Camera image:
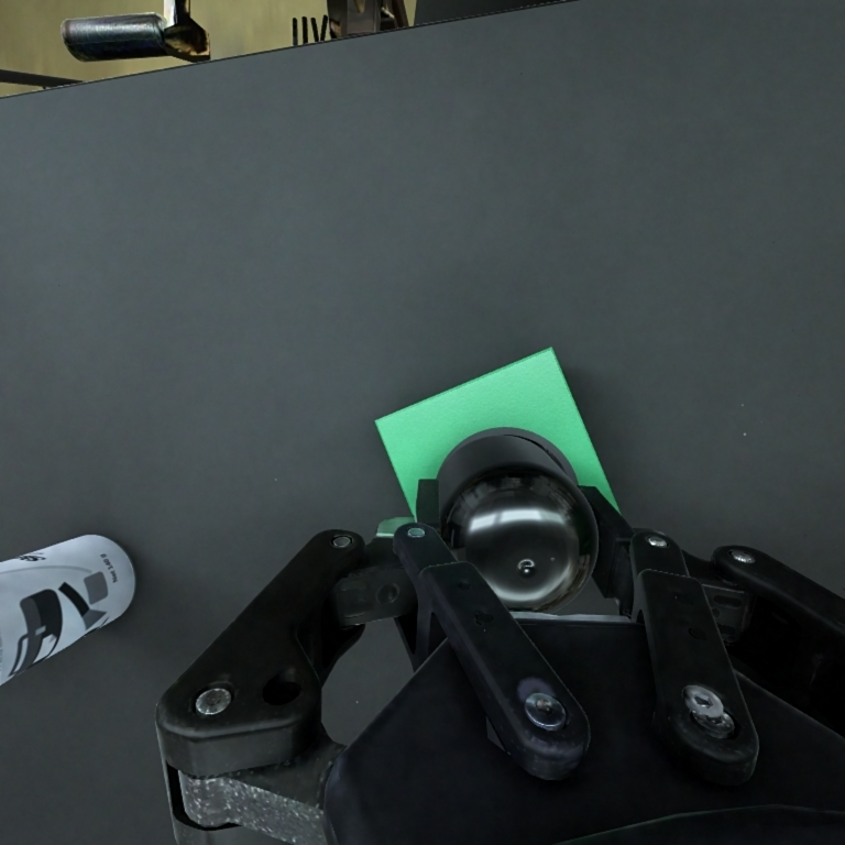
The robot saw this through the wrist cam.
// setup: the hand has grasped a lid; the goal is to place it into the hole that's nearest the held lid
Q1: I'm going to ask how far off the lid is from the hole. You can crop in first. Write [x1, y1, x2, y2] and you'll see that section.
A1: [360, 370, 610, 620]
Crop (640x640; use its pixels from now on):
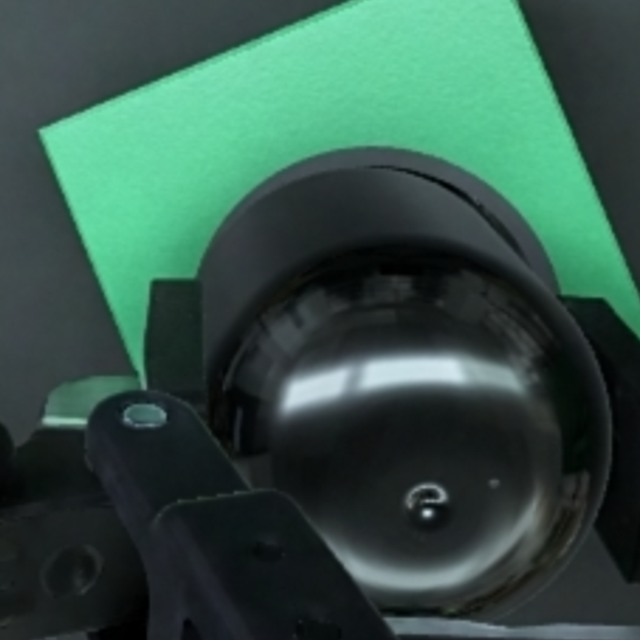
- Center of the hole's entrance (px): (372,330)
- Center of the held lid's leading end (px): (354,329)
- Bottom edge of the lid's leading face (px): (348,483)
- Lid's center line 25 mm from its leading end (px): (383,399)
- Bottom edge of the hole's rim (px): (371,493)
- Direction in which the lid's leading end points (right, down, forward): [0.01, -0.21, 0.98]

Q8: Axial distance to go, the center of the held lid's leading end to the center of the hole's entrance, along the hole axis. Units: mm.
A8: Hard to tell from nearly end-on: about 0 to 13 mm. A look from the side would help.
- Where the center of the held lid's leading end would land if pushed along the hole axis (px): (353,322)

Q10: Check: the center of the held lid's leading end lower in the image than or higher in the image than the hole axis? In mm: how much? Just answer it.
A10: 1.3 mm higher

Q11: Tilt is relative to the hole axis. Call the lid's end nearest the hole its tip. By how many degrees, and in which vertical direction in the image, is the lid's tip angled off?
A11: 10° up
